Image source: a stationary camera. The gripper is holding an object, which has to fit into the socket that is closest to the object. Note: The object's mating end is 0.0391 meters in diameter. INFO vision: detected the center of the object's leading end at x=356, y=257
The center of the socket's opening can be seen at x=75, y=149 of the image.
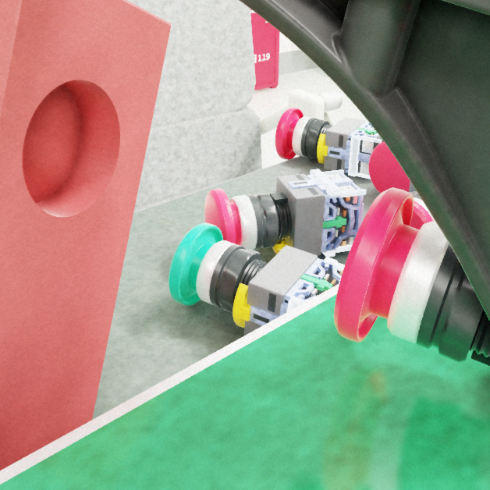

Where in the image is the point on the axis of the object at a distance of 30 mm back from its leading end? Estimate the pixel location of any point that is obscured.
x=475, y=300
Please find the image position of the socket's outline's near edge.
x=25, y=135
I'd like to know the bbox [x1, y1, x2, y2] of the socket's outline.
[22, 79, 119, 217]
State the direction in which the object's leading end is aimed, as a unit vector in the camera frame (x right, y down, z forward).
[-0.89, -0.31, 0.33]
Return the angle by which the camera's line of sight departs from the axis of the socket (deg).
49.5°
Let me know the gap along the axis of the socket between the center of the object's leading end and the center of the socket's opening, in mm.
86.6 mm
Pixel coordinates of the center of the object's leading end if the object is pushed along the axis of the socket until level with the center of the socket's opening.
x=85, y=186
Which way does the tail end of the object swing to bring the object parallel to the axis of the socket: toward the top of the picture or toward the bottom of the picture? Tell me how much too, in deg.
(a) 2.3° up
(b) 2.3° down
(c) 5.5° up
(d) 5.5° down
c
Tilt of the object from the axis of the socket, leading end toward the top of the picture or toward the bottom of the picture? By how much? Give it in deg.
up, 5.5°
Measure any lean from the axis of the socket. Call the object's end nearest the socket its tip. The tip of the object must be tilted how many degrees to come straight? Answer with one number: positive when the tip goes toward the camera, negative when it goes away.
-3.5°
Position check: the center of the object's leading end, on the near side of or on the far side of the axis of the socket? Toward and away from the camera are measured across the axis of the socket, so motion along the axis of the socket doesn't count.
far side
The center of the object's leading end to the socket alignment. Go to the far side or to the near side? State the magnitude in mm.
near side, 8.1 mm
